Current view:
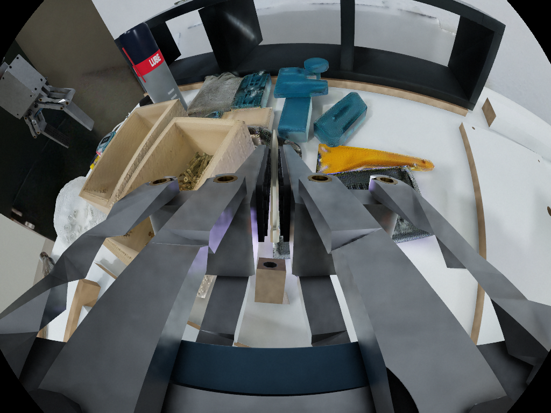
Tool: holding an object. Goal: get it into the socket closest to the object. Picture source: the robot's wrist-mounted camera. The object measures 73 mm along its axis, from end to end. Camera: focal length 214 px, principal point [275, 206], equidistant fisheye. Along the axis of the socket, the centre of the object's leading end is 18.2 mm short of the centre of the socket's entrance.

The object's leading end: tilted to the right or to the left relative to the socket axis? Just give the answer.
right
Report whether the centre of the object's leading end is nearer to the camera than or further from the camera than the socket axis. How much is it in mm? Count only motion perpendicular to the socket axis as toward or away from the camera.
nearer, 2 mm
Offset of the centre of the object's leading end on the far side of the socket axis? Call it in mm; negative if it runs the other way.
-2
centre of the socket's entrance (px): [270, 264]
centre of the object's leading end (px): [274, 241]
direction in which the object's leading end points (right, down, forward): [0.01, 0.99, 0.17]
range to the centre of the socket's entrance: 15.2 cm
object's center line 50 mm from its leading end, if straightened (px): [281, 165]
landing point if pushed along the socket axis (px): [272, 265]
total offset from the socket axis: 2 mm
